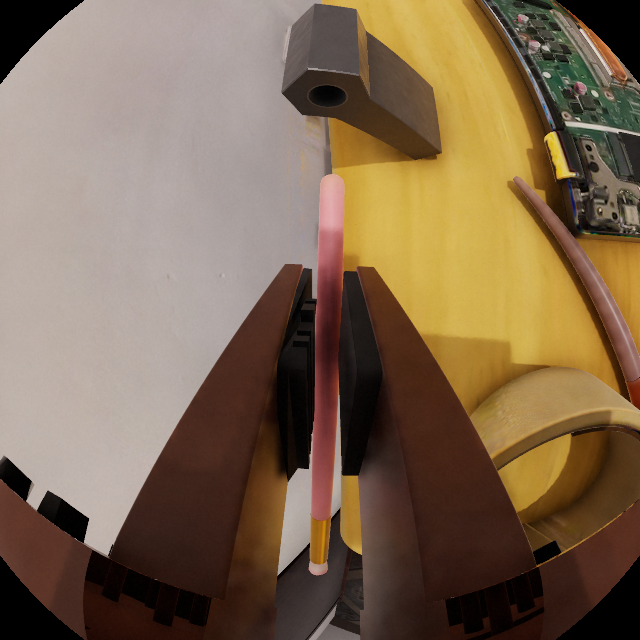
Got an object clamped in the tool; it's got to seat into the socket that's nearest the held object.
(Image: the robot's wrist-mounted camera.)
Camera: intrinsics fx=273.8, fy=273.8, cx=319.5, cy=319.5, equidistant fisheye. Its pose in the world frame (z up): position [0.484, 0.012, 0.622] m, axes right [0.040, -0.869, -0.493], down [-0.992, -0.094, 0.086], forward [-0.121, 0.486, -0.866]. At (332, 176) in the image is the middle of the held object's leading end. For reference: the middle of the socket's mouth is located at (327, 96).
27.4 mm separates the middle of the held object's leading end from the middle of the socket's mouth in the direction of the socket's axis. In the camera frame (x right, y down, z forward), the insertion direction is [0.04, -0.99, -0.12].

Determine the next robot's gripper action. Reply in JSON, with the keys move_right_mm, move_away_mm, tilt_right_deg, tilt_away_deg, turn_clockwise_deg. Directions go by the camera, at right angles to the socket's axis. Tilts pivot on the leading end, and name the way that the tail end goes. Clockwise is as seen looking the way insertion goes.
{"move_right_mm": -2.3, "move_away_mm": -3.4, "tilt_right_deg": -1, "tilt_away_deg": 1, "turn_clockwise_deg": 0}
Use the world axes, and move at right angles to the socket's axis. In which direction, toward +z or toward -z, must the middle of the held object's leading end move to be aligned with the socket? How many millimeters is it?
+z, 4.1 mm
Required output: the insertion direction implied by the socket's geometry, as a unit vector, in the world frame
[1.00, 0.00, 0.00]
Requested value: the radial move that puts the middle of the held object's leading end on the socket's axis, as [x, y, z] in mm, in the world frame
[0.0, 0.4, 4.1]
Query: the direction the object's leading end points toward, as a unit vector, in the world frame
[1.00, 0.02, -0.01]
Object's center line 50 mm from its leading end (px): (327, 351)
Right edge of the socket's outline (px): (346, 97)
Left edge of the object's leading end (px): (321, 175)
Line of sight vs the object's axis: 66°
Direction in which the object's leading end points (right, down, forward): [0.03, -0.99, -0.11]
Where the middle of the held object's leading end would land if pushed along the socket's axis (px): (334, 103)
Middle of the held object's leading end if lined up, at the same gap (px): (324, 171)
